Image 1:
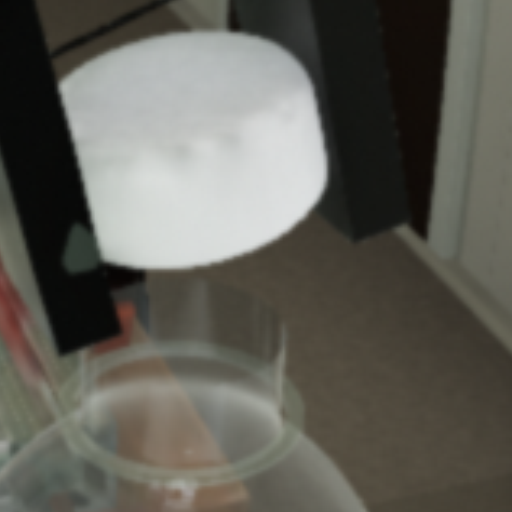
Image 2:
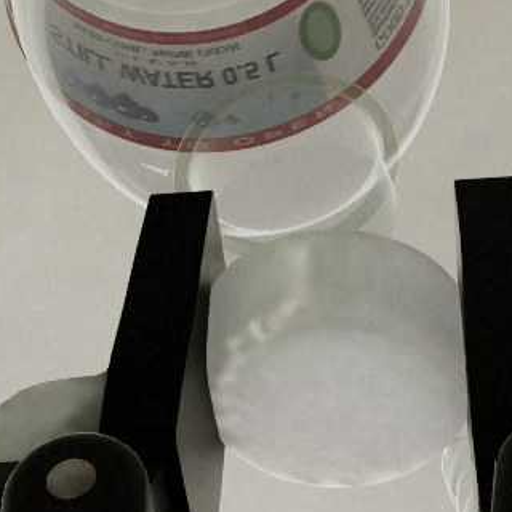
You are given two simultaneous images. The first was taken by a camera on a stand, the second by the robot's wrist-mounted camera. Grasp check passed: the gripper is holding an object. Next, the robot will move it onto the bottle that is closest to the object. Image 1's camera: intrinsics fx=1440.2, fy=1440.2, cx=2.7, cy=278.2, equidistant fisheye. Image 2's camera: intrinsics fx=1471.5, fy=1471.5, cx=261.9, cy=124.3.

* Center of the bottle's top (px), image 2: (303, 222)
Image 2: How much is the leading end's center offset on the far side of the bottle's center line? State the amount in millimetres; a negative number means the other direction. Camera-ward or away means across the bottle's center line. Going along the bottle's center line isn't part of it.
0.5
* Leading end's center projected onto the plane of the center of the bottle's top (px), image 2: (304, 224)
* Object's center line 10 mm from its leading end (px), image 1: (173, 104)
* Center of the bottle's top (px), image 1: (183, 329)
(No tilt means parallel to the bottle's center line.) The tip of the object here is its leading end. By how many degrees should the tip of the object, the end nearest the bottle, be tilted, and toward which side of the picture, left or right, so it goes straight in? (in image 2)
13° to the left
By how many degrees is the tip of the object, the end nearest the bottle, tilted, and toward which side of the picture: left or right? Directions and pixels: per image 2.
13° to the right
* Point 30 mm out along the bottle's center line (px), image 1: (190, 69)
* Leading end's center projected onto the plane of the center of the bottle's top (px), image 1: (185, 331)
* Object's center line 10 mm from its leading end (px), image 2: (334, 396)
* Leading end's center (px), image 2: (335, 324)
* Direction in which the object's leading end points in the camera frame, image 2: [0.05, -0.62, 0.78]
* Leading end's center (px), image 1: (190, 188)
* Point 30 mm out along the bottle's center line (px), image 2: (361, 408)
